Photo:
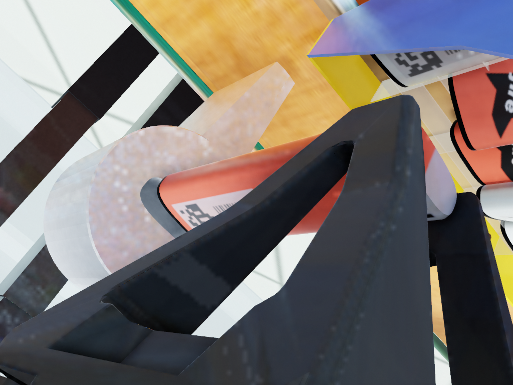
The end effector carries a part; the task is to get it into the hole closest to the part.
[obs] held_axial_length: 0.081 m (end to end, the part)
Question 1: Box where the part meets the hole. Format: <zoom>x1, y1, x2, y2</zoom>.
<zoom>100, 140, 250, 290</zoom>
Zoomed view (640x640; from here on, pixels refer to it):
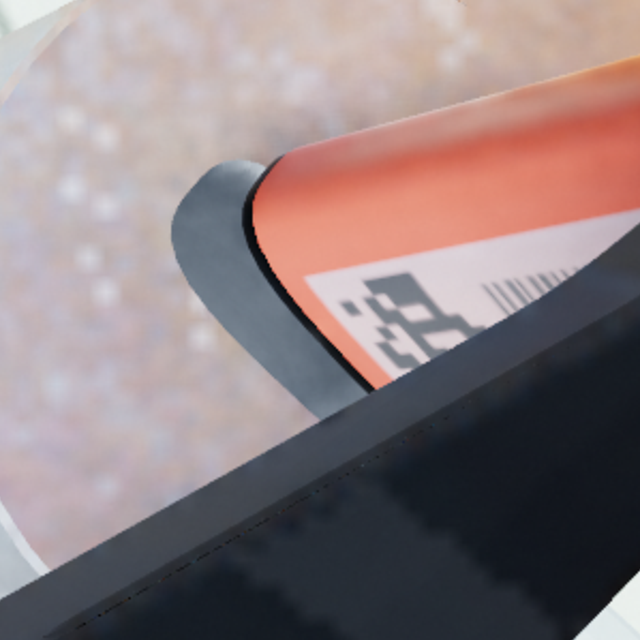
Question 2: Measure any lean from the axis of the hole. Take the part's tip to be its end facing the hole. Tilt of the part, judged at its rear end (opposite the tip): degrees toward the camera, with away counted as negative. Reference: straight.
-8°
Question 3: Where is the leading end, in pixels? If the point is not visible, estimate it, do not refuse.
[372, 300]
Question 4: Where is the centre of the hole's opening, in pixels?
[318, 310]
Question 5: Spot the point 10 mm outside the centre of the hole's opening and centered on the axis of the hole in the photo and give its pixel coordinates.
[384, 298]
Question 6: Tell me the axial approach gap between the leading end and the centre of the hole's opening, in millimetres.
7.2 mm
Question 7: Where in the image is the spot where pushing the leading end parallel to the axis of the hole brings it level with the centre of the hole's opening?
[325, 309]
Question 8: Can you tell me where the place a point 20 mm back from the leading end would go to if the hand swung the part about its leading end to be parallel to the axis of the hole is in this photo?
[521, 272]
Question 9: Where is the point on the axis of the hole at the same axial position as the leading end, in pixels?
[364, 301]
